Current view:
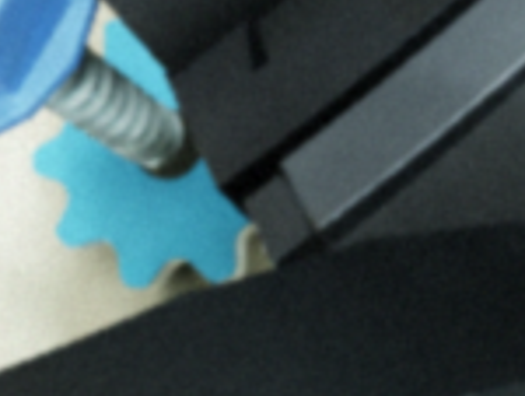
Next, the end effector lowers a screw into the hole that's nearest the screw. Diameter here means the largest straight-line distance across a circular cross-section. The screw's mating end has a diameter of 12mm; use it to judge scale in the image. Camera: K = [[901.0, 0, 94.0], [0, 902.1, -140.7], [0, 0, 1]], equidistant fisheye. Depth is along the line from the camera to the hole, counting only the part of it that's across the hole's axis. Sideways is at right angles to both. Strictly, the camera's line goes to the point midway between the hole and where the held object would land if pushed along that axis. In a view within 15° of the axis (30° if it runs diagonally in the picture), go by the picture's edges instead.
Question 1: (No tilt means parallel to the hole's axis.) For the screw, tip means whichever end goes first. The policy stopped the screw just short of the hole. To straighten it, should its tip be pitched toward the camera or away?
Its tip should be pitched away from the camera.

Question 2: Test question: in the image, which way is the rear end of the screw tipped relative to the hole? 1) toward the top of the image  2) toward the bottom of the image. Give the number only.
1

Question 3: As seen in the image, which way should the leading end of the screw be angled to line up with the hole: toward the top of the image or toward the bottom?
top

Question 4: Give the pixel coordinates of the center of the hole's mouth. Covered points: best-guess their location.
(168, 144)

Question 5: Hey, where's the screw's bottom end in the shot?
(158, 138)

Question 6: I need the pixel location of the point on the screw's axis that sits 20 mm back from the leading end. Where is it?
(99, 97)

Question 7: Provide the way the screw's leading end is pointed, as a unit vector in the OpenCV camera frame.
[0.52, 0.56, 0.65]

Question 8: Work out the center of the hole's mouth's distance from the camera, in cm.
16.6 cm

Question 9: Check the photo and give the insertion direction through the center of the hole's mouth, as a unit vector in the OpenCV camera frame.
[0.36, 0.44, 0.83]

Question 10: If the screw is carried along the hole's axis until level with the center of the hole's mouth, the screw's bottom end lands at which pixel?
(167, 143)
